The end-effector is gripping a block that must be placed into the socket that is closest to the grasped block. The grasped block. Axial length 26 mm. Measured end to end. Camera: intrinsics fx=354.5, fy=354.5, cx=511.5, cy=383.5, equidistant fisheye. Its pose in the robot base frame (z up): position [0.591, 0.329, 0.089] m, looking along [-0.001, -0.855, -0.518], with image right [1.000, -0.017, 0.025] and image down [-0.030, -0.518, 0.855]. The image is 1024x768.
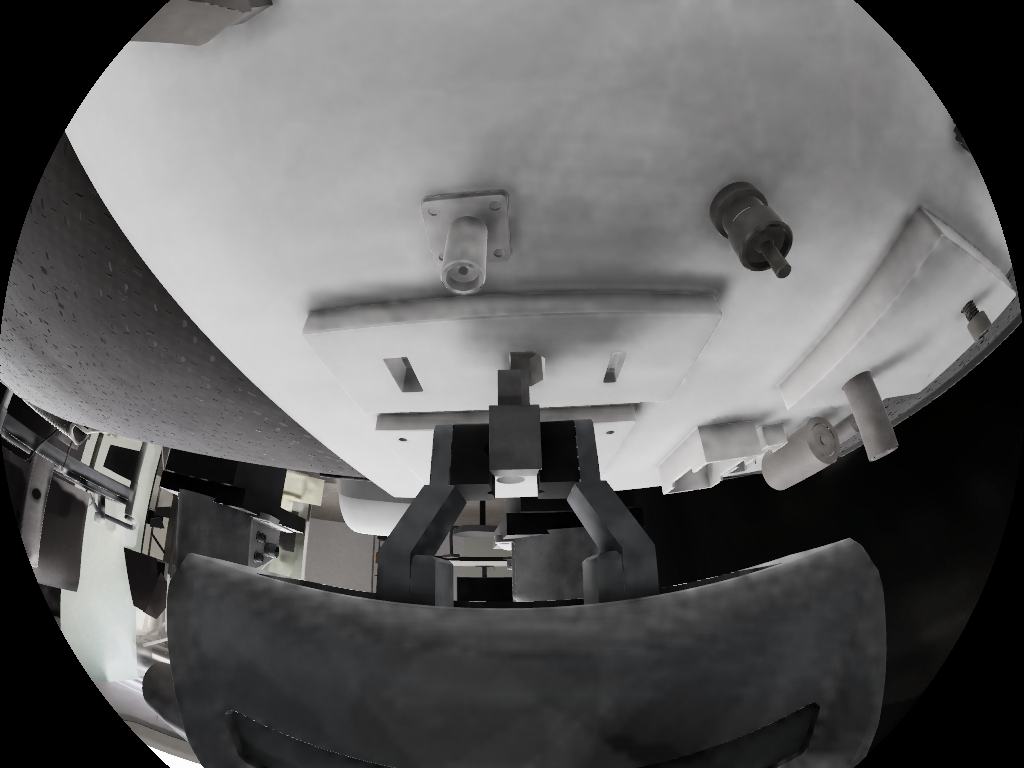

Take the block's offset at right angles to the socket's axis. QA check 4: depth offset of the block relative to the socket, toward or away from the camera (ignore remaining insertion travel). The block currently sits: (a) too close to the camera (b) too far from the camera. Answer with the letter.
a
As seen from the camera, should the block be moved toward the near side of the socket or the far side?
far
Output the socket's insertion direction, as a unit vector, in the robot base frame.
[0.00, 0.00, -1.00]
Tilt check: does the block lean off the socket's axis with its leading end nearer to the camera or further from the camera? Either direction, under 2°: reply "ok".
Nearer
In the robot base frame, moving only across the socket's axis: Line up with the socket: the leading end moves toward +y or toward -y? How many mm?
-y, 3.2 mm
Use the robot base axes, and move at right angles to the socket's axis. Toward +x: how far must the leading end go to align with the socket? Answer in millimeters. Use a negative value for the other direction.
4.1
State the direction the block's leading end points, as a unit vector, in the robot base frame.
[0.01, 0.21, -0.98]
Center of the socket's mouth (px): (526,370)
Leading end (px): (513,380)
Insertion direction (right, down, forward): [-0.03, -0.86, 0.52]
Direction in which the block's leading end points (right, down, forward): [-0.02, -0.94, 0.33]
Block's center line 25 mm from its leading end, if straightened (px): (515,466)
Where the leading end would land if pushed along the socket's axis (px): (512,365)
